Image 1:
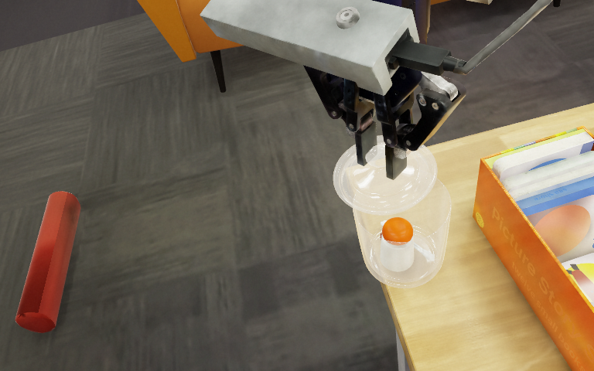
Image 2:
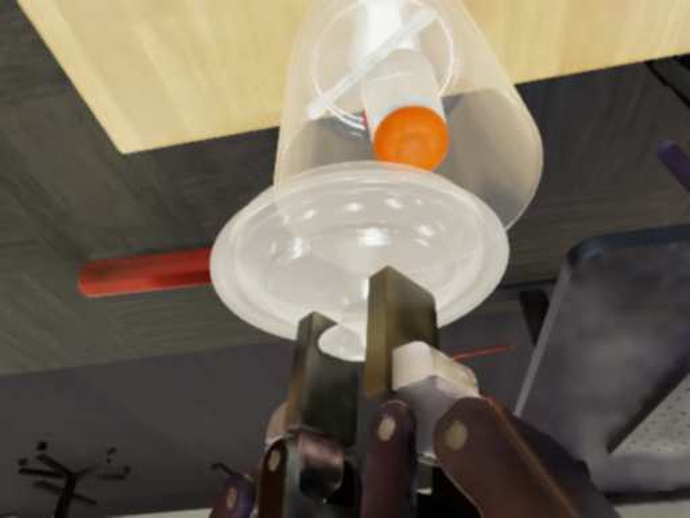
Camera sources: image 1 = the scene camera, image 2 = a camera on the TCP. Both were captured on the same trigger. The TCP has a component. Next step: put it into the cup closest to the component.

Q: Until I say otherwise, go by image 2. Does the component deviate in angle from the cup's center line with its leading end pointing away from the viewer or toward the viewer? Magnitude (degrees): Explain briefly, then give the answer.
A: Leading end at (357, 253)
30 mm back along its center line: (364, 334)
If it were straight, that would be at (363, 331)
The difference has a component of 3.3 px away from the viewer
At about 1.74 px/mm, that's 3.3 / 1.74 = 1.9 mm
Its back end leans asin(1.9 / 30) = 4° that way, so its leading end points toward the viewer
So: Toward, 4°
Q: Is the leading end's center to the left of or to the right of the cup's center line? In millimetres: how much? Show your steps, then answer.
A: Leading end at (357, 253), cup at (406, 194)
Gap along the axis ≈ 15.8 mm
Pushed straight in, it lands at (354, 220)
Its miss has a component of 54.3 px to the left
Scale that way ≈ 2.88 px/mm
Offset = 54.3 / 2.88 = 18.9 mm
So: Left, 18.9 mm
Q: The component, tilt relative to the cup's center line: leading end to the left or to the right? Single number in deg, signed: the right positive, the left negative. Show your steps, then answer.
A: Leading end at (357, 253)
30 mm back along its center line: (364, 334)
If it were straight, that would be at (363, 331)
The difference has a component of 0.4 px to the left
At about 3.36 px/mm, that's 0.4 / 3.36 = 0.1 mm
Its back end leans asin(0.1 / 30) = 0° that way
So: 0
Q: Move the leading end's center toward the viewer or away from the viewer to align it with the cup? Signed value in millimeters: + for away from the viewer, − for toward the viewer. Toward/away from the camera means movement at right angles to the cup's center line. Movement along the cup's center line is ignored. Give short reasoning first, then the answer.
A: Image 2: leading end at (357, 253), cup at (406, 194)
Image 1: leading end at (385, 179), cup at (400, 202)
Let g be the gap along the axis, d the offset away from image 2's camera, and s the offset to the right in image 2
s ≈ -18.9 mm
In image 2 it looks 16.2 mm out along the axis: 0.69 g + 0.72 d + 0.06 s = 16.2
In image 1 it looks -13.6 mm across the axis (right is positive): -0.96 d + 0.26 s = -13.6
Solving: g = 15.7 mm, d = 9.0 mm
So: -9.0
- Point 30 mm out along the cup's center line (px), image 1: (400, 181)
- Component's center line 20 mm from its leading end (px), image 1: (382, 164)
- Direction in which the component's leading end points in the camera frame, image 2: [-0.05, -0.81, 0.58]
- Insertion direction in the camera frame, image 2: [-0.04, -0.77, 0.64]
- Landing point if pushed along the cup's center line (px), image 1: (385, 190)
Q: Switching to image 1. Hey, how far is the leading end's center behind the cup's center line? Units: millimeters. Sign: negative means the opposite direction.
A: +16.2
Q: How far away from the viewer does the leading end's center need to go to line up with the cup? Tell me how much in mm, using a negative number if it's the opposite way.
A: -16.2
